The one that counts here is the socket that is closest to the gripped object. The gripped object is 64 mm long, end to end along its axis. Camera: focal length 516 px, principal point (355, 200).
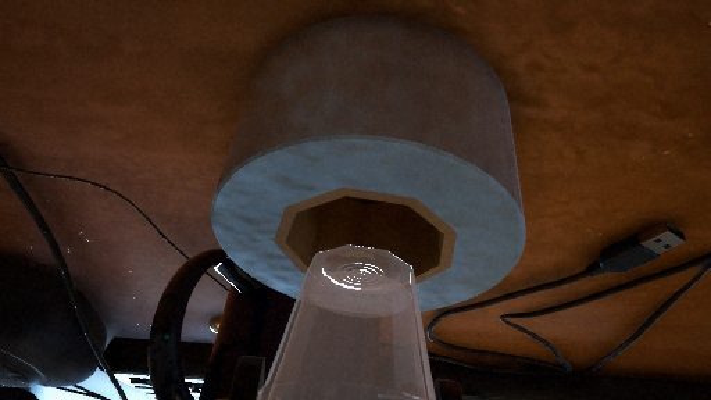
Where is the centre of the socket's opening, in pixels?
(364, 246)
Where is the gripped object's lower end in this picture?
(360, 271)
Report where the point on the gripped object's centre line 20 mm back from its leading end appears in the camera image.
(355, 332)
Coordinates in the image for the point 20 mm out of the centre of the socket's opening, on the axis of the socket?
(359, 307)
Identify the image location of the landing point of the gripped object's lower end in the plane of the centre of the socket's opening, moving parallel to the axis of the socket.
(361, 266)
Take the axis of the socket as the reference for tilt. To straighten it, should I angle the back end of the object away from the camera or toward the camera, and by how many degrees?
Toward the camera, 2 degrees
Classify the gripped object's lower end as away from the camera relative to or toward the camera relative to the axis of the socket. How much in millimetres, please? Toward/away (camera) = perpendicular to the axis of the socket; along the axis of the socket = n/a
11.8 mm away
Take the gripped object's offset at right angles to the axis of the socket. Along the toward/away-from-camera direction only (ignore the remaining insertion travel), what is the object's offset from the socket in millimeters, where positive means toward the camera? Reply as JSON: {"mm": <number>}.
{"mm": -11.8}
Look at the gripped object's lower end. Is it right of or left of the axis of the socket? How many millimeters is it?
0.5 mm left
